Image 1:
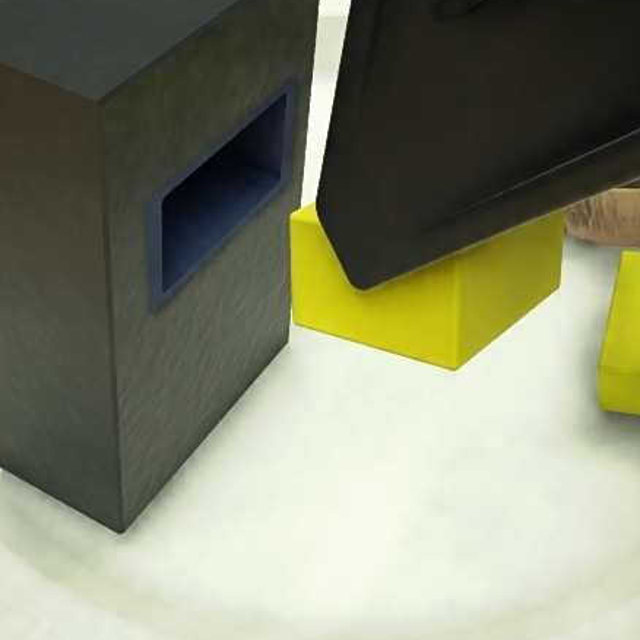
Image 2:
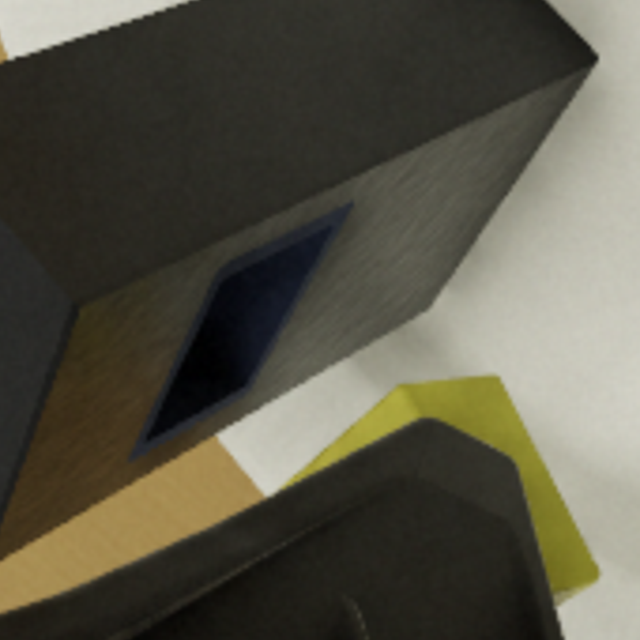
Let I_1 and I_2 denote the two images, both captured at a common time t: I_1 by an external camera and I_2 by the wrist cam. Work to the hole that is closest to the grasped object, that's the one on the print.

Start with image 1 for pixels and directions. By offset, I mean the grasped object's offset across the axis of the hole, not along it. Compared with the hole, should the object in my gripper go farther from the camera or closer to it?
It should go closer to the camera.
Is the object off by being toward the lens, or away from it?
Away from the lens, 2.8 mm.
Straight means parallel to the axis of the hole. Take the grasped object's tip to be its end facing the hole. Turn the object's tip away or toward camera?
toward
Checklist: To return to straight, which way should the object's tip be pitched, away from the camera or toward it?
The tip should be pitched 14° toward the camera.
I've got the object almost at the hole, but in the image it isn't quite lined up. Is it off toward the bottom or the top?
top
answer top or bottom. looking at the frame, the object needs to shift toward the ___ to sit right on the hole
bottom
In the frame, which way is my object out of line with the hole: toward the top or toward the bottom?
top
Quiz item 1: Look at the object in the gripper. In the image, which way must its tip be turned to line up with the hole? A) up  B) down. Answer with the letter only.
A
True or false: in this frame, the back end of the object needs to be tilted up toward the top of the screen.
False
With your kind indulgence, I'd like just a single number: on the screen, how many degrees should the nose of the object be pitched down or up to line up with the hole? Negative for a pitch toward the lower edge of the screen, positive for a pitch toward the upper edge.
+8°
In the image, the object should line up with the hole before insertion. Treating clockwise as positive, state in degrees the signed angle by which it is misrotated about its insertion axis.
+13°
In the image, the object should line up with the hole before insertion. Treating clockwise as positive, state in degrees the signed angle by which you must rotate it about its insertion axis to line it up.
-13°
